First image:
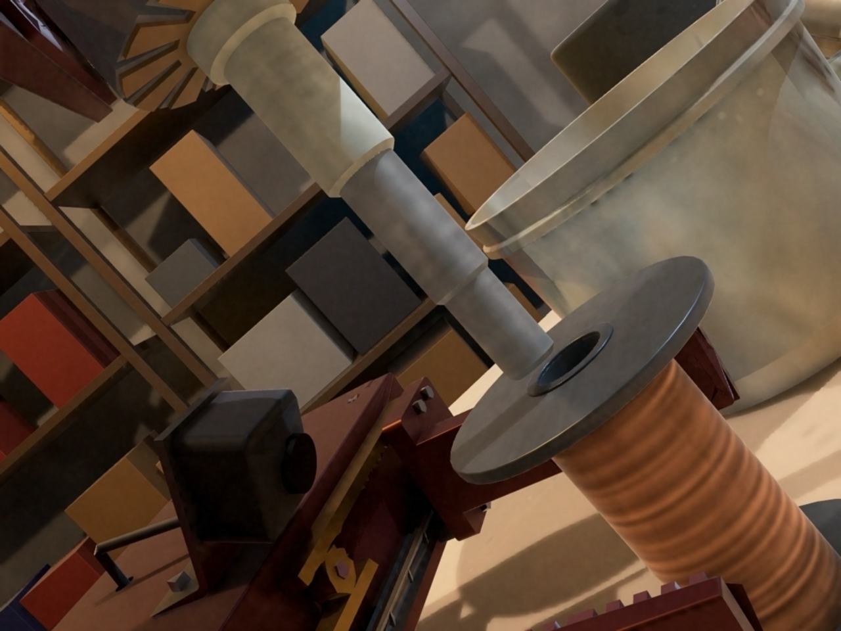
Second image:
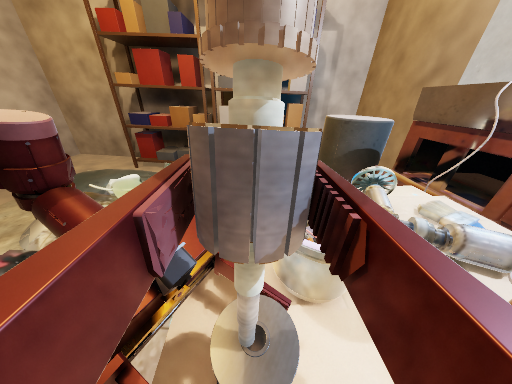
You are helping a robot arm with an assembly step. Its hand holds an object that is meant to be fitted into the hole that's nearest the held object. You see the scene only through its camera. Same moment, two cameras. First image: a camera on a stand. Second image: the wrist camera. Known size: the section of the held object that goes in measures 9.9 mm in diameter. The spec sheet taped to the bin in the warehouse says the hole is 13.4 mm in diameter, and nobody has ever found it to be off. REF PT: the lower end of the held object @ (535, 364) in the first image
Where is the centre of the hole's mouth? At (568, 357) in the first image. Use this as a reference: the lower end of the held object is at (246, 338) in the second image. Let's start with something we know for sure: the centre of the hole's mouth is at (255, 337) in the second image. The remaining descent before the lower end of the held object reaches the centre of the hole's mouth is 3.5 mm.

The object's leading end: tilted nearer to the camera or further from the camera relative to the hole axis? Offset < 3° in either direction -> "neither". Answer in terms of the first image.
Nearer
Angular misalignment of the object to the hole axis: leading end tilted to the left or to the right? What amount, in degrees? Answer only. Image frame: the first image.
0°
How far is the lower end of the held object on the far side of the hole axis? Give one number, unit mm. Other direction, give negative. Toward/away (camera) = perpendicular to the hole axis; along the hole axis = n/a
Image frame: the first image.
-2.7
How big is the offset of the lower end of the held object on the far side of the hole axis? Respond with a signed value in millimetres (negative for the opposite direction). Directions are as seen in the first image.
-2.7
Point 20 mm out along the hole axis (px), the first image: (493, 271)
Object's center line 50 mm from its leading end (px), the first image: (342, 145)
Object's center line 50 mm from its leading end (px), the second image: (249, 276)
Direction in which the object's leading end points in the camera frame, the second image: [-0.05, 0.93, 0.36]
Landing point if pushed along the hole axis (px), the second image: (246, 340)
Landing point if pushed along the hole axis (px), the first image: (548, 380)
